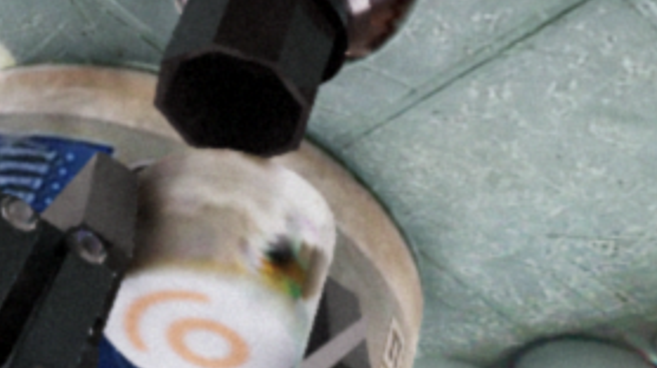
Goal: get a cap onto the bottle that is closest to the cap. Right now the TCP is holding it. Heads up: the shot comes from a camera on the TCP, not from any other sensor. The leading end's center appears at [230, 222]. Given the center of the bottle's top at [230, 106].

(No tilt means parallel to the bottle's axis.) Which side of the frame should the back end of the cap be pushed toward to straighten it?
Left
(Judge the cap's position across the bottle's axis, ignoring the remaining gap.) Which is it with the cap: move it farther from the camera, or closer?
Move it farther from the camera, 1.8 mm.
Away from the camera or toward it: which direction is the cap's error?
Toward the camera.
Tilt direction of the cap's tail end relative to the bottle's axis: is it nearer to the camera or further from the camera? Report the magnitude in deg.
0°
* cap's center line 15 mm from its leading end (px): [206, 302]
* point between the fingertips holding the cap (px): [199, 264]
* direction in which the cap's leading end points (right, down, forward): [0.26, -0.78, 0.57]
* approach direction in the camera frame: [0.29, -0.77, 0.56]
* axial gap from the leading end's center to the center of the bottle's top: 23.1 mm
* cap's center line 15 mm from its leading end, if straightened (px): [203, 302]
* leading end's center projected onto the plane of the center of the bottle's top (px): [268, 111]
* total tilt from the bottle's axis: 2°
